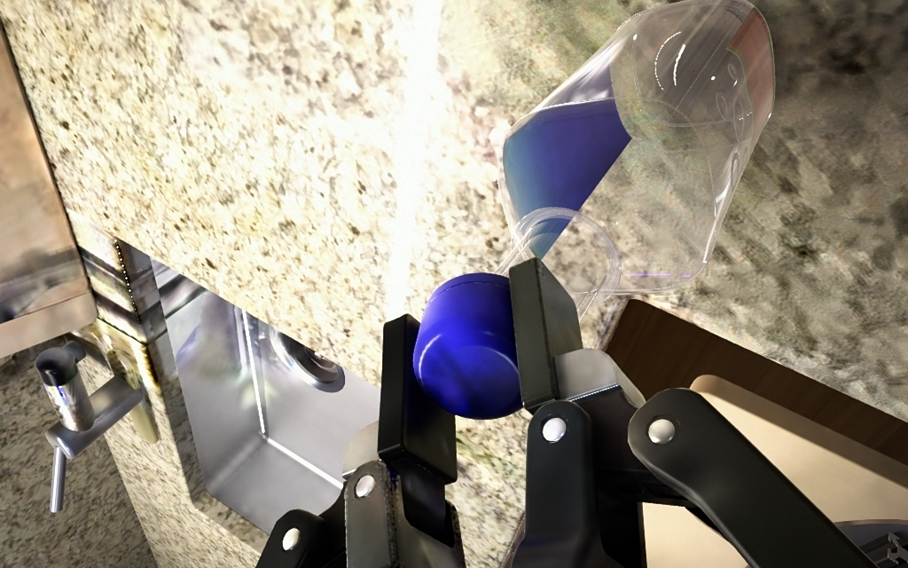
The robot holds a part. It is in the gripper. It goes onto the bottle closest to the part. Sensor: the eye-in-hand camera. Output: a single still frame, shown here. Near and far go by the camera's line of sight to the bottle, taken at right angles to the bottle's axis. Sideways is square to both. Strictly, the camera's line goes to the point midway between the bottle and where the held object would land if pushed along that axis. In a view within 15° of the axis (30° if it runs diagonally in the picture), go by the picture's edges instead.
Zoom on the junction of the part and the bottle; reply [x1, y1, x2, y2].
[350, 210, 580, 440]
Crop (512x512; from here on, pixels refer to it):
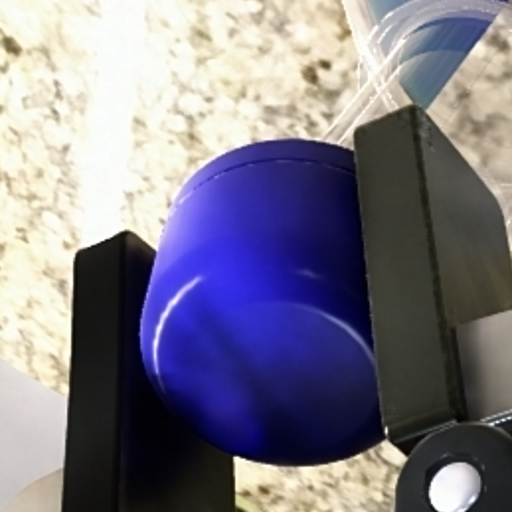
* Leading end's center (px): (300, 254)
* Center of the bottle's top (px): (407, 208)
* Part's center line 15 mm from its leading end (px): (285, 342)
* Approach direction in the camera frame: [0.49, -0.55, 0.67]
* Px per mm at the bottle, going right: 8.8
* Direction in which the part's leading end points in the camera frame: [0.14, -0.55, 0.82]
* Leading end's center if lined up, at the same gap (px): (358, 276)
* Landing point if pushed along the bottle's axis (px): (351, 188)
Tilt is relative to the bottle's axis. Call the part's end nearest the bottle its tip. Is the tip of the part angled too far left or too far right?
Too far left
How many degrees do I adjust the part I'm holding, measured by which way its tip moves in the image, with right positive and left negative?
17°
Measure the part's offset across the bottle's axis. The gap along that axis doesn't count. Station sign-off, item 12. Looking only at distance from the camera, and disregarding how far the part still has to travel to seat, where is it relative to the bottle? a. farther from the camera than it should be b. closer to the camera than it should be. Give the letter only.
a
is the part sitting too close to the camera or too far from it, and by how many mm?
too far from the camera, 2.8 mm
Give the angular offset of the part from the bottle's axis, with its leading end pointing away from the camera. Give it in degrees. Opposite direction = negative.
15
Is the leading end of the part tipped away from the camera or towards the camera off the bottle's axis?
Away
